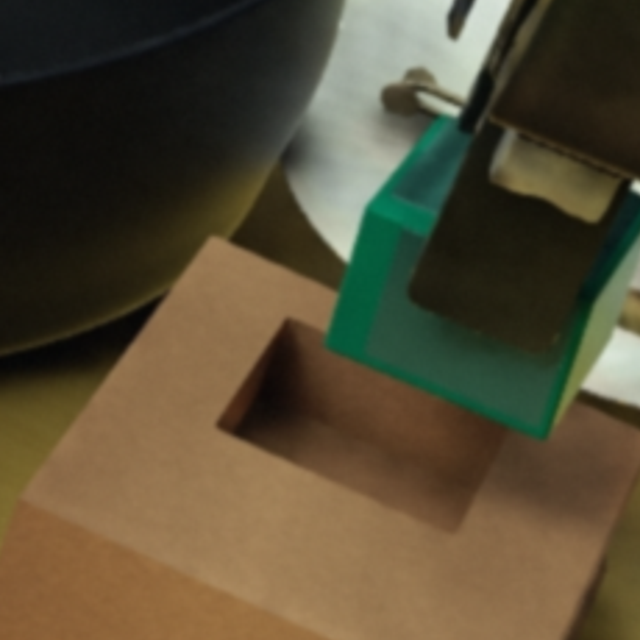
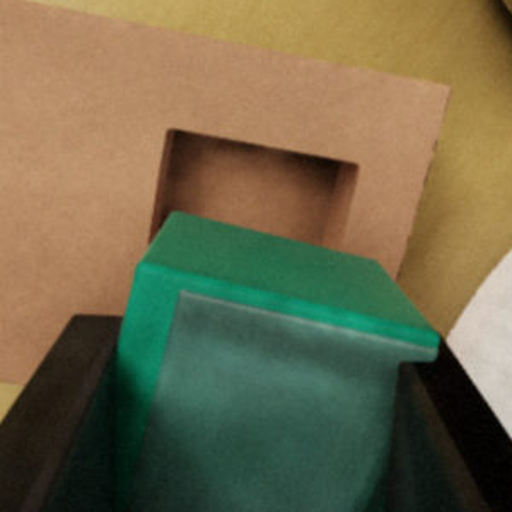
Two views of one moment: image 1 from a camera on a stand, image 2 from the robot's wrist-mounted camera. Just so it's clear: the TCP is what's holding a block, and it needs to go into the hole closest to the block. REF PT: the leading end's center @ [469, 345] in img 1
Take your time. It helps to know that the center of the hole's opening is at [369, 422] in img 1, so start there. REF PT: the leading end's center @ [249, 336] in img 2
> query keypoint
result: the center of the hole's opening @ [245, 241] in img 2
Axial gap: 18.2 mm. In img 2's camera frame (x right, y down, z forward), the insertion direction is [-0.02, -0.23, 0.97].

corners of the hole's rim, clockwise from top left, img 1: [288, 314], [516, 418], [454, 536], [213, 427]
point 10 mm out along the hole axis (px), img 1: [390, 369]
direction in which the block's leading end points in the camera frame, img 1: [-0.30, 0.79, 0.53]
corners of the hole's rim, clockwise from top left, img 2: [166, 127], [362, 164], [317, 343], [136, 313]
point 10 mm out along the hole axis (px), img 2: [247, 262]
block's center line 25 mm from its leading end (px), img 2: [251, 446]
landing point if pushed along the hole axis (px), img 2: [246, 286]
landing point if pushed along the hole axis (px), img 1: [428, 442]
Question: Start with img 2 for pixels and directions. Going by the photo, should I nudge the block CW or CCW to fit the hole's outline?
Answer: Nudge it 3° CCW.
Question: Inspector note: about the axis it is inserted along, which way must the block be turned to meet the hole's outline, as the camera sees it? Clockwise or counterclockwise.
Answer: counterclockwise
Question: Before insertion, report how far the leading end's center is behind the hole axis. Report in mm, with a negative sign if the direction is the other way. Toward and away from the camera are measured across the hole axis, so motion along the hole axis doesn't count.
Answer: 9.3
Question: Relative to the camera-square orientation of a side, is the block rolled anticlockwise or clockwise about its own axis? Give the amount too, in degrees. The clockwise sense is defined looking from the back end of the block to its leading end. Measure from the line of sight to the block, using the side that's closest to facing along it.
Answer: clockwise, 16°
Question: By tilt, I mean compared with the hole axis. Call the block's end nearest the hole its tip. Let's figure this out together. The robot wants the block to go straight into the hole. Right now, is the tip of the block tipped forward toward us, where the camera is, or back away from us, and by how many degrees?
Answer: Back away from us, 4 degrees.
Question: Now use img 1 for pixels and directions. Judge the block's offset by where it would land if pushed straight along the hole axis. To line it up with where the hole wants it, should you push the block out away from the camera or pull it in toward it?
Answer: Pull in
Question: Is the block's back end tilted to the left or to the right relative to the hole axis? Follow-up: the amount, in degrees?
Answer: left, 4°
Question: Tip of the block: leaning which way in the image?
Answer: Right
